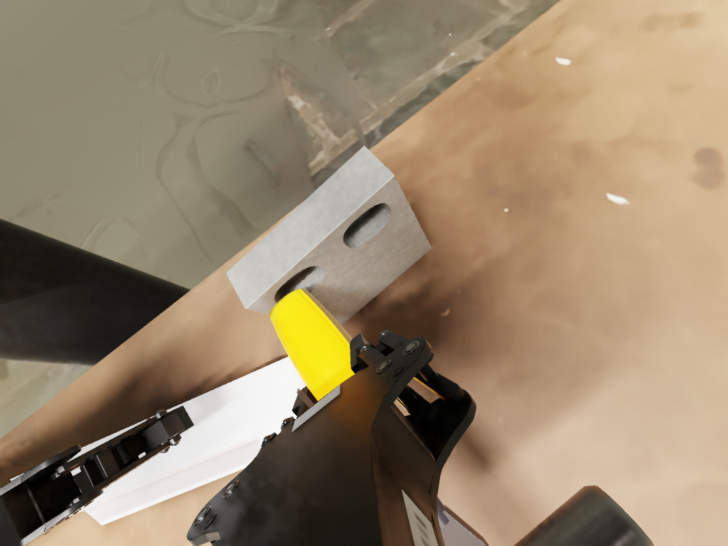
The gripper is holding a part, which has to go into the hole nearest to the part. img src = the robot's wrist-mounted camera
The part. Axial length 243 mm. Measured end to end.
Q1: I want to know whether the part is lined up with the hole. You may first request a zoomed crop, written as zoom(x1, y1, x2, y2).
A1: zoom(190, 220, 380, 410)
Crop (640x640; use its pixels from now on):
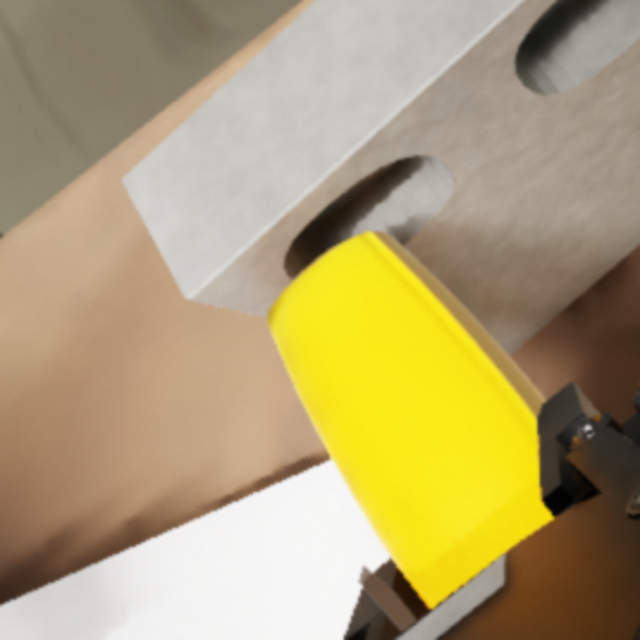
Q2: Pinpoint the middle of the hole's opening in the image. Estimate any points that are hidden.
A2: [372, 223]
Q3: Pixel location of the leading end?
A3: [323, 269]
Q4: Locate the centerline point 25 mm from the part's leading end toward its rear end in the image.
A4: [405, 384]
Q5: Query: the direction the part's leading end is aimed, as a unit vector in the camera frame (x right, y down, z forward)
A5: [-0.61, -0.71, 0.35]
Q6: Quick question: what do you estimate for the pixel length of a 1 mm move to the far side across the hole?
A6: 2.9
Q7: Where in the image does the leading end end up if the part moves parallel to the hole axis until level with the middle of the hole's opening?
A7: [316, 258]
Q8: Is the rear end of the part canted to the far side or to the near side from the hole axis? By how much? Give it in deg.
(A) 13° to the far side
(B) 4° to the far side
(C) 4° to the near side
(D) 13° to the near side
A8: B
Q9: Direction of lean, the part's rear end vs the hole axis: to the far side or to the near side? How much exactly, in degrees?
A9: 4° to the far side
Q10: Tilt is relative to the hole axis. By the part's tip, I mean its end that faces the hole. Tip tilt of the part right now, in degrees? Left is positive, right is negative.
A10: +3°
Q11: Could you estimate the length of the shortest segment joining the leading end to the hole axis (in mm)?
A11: 11.0
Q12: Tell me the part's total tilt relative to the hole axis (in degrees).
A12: 5
